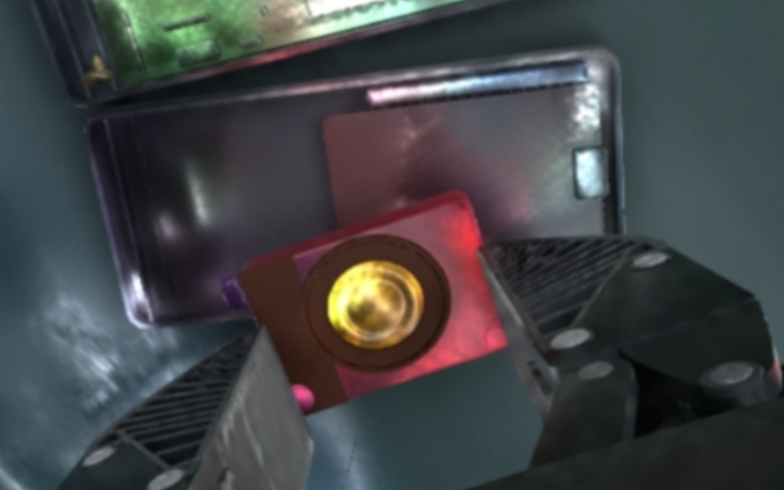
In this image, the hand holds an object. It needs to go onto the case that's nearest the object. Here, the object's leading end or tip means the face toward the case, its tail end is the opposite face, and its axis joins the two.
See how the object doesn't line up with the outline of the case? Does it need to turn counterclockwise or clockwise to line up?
clockwise
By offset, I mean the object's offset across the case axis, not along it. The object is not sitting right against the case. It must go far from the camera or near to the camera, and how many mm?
Near to the camera, by 15.0 mm.
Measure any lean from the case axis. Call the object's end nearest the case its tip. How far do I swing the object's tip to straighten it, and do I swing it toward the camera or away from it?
3°, toward the camera
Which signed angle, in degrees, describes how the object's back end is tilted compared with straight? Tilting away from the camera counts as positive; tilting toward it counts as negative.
-3°
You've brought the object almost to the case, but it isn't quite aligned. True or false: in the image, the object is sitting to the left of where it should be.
False
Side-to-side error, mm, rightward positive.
7.8 mm
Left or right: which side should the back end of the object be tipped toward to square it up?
Left
